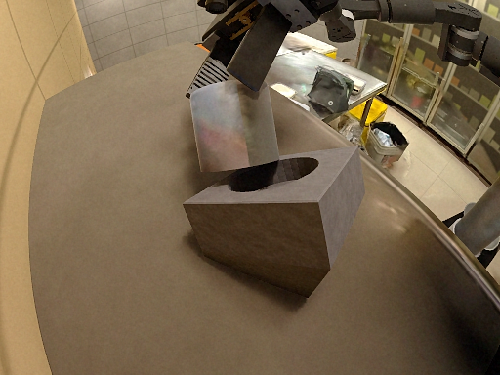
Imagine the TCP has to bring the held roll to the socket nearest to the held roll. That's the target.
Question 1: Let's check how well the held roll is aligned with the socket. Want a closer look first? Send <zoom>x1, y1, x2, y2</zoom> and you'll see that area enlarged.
<zoom>120, 0, 370, 250</zoom>
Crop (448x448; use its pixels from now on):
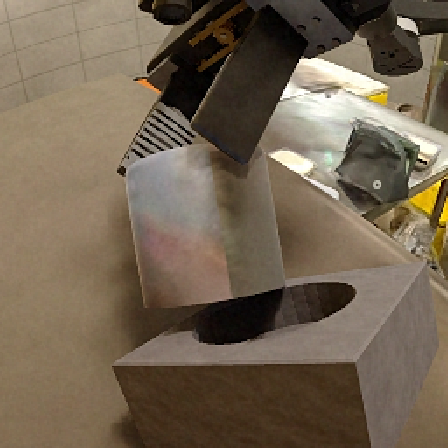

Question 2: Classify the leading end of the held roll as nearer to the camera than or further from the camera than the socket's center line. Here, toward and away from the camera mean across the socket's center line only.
further

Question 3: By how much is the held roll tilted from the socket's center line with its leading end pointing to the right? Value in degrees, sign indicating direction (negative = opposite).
-8

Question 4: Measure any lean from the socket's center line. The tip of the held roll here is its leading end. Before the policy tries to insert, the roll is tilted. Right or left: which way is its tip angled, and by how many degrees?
Left, 8 degrees

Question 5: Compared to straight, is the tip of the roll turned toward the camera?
Yes

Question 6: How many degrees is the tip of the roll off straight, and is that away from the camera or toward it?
6°, toward the camera

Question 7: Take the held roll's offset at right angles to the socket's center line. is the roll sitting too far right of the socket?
no

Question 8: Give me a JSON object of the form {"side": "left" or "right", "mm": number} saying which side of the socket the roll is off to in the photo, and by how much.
{"side": "left", "mm": 18.6}
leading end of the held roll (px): (215, 294)
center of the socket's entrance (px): (273, 309)
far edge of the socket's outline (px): (264, 293)
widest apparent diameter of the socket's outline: 169 px
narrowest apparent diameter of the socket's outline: 44 px
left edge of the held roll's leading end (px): (146, 305)
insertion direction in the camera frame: [0.29, 0.92, 0.28]
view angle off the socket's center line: 75°
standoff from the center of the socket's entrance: 5.2 mm
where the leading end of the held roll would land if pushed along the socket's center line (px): (219, 306)
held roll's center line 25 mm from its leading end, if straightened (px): (196, 233)
